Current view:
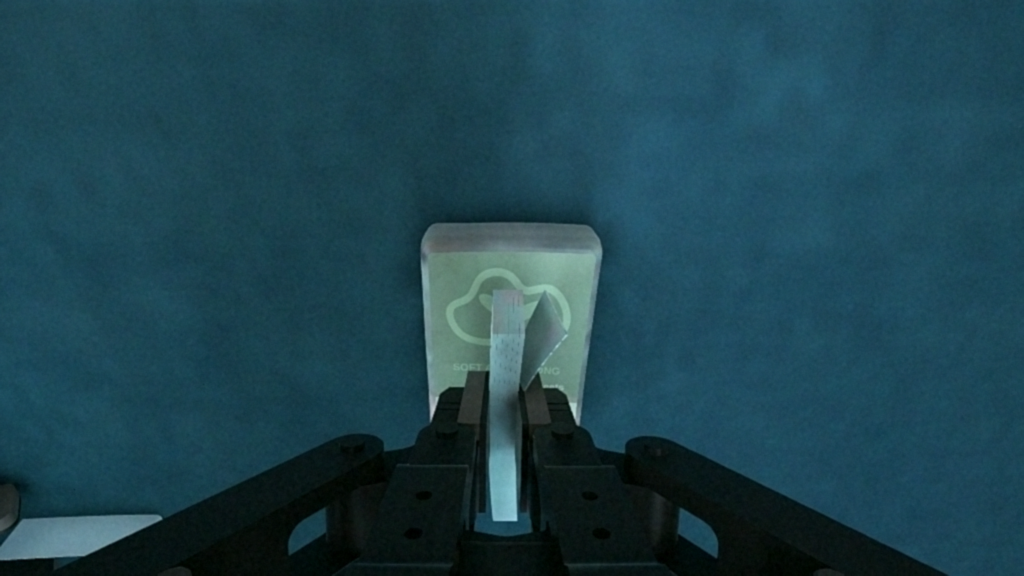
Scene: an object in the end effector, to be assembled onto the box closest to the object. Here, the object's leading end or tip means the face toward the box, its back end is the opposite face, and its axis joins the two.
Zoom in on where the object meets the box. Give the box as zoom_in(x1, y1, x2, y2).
zoom_in(220, 80, 670, 530)
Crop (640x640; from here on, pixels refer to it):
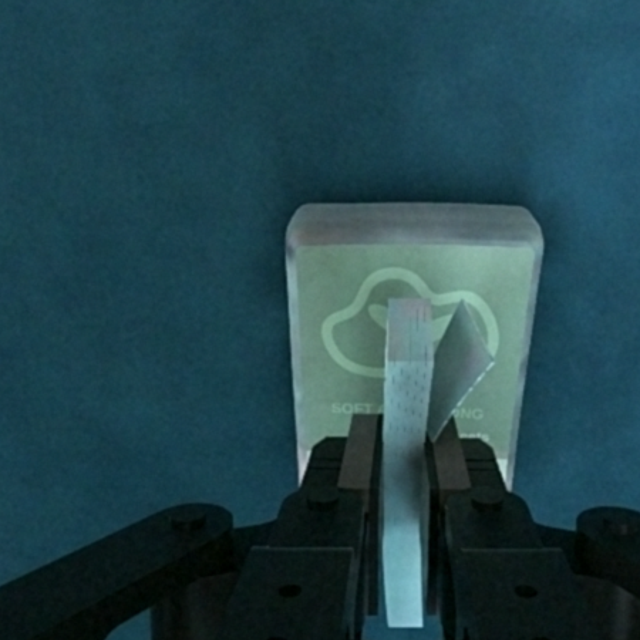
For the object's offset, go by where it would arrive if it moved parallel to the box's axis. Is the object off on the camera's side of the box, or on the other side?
the other side
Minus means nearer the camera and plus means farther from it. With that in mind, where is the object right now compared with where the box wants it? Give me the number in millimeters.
+2.3 mm
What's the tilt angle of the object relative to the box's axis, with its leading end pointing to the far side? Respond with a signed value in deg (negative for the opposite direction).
-5
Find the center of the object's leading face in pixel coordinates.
[412, 442]
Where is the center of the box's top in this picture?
[410, 390]
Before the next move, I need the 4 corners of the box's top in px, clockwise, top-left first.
[292, 242], [535, 246], [506, 510], [307, 509]
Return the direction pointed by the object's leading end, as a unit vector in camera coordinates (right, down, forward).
[-0.02, -0.56, 0.83]
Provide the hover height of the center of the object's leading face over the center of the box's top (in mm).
15.6
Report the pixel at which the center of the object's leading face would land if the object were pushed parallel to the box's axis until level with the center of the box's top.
[411, 398]
